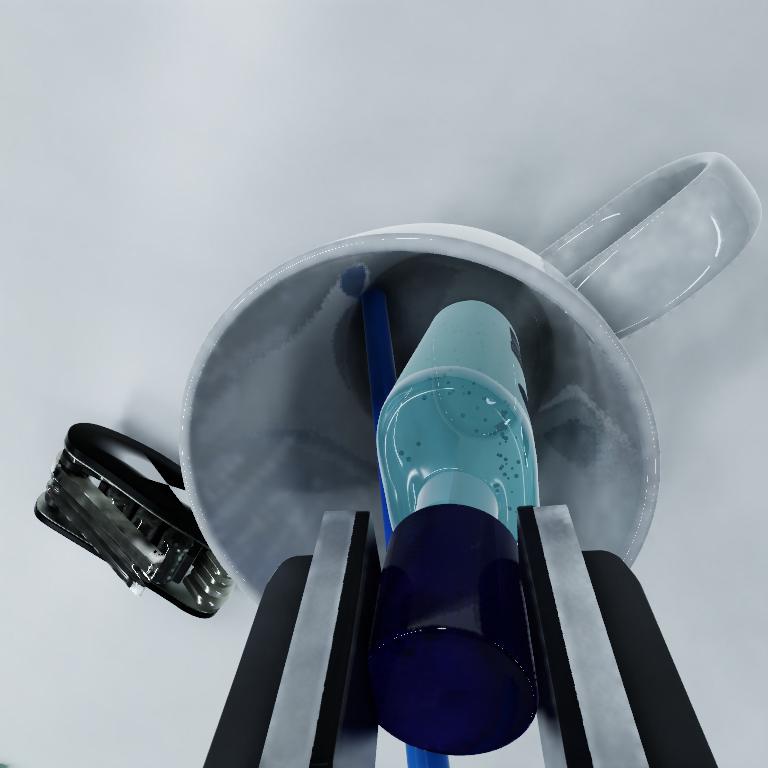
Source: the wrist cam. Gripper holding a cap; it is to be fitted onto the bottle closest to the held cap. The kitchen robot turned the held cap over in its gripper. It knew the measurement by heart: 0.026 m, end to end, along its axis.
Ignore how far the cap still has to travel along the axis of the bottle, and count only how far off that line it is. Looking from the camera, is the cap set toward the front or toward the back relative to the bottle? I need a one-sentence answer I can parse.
It is set toward the back.
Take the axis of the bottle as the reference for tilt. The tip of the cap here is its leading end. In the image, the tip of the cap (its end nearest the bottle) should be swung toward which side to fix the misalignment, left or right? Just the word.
right
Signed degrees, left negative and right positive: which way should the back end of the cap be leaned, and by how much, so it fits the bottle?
-3.5°
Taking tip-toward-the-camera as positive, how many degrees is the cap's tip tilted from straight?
3.8 degrees
